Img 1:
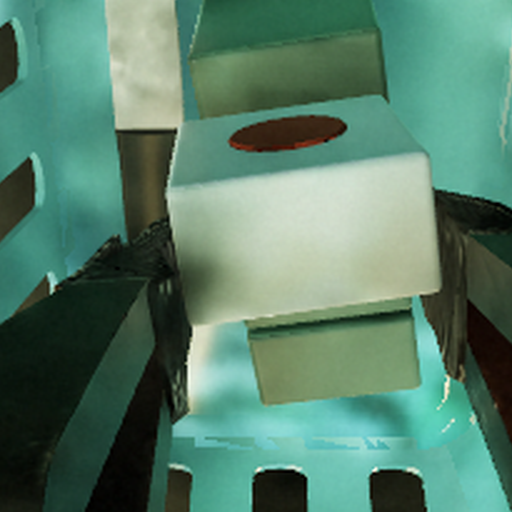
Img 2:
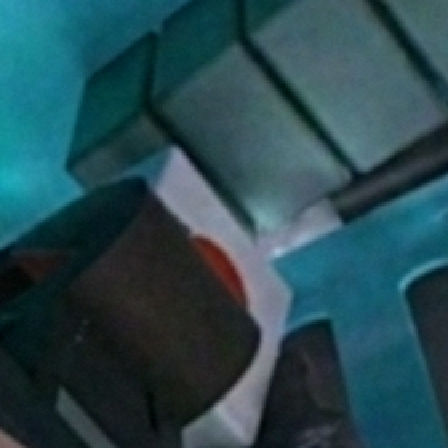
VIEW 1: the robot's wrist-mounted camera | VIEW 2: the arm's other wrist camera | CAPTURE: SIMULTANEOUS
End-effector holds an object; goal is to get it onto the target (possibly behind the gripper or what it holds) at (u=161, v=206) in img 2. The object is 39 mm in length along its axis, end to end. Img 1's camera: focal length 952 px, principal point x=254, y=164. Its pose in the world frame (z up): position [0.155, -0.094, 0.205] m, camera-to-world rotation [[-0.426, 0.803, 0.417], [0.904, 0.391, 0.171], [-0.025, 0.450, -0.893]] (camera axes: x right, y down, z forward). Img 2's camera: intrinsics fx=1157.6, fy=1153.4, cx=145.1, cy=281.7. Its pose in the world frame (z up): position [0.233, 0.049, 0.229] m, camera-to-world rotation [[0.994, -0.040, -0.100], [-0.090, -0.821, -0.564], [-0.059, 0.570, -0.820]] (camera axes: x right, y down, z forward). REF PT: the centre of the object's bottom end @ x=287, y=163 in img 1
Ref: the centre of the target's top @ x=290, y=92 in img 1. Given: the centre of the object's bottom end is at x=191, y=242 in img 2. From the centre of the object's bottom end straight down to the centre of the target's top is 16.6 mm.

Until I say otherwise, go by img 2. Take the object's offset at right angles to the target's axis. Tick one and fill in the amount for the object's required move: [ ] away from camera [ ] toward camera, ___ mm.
Away from camera, 3 mm
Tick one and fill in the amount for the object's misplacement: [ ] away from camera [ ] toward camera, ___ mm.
Toward camera, 3 mm
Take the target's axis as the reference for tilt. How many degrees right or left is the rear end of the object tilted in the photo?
11° left.
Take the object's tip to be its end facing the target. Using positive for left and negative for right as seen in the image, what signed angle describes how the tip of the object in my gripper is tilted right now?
-11°
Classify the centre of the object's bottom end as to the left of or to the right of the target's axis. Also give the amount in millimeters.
6 mm right
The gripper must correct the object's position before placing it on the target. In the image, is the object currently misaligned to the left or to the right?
To the right
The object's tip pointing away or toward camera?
toward
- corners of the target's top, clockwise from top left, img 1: x=185, y=56, x=381, y=26, x=392, y=126, x=205, y=153
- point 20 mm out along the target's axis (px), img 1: x=291, y=137
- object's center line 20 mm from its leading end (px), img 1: x=296, y=199
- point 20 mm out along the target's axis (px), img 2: x=156, y=265
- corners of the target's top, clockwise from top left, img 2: x=59, y=170, x=140, y=110, x=261, y=242, x=181, y=293
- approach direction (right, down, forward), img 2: [0.06, -0.57, 0.82]
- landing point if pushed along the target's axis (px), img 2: x=193, y=194
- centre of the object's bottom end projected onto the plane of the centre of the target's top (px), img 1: x=287, y=124
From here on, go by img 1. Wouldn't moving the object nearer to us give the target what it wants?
Yes
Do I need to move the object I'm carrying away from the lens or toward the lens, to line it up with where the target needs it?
I need to move it toward the lens.
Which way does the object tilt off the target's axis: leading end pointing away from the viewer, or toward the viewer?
away
